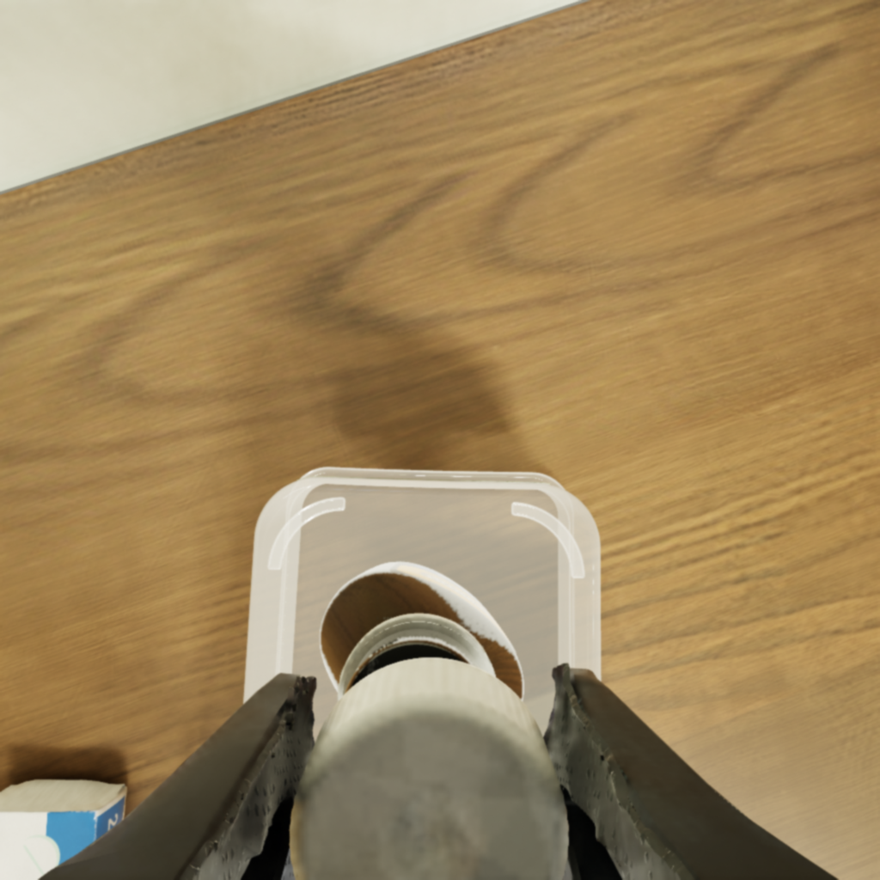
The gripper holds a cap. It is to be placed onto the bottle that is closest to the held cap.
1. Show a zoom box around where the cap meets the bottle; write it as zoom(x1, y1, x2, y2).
zoom(210, 490, 600, 880)
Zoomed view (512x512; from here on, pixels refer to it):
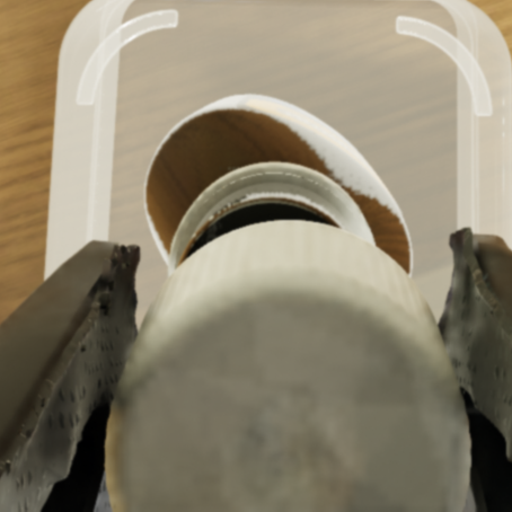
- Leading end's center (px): (289, 379)
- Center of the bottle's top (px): (270, 300)
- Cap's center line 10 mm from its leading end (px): (288, 429)
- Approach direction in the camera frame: [0.00, 0.12, 0.99]
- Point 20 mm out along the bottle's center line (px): (264, 353)
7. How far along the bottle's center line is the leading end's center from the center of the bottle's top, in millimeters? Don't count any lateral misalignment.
Hard to tell from nearly end-on: roughly 19 to 33 mm. A side view would help.
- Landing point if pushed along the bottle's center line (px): (291, 301)
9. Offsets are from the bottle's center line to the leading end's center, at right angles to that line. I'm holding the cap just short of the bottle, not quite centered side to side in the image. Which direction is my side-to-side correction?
Leftward.
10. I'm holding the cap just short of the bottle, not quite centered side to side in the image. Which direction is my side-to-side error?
Rightward.
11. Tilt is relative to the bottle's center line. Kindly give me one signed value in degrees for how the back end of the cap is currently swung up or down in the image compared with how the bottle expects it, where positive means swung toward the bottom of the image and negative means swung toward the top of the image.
+4°
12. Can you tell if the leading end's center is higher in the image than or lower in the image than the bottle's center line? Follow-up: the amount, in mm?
0.1 mm lower
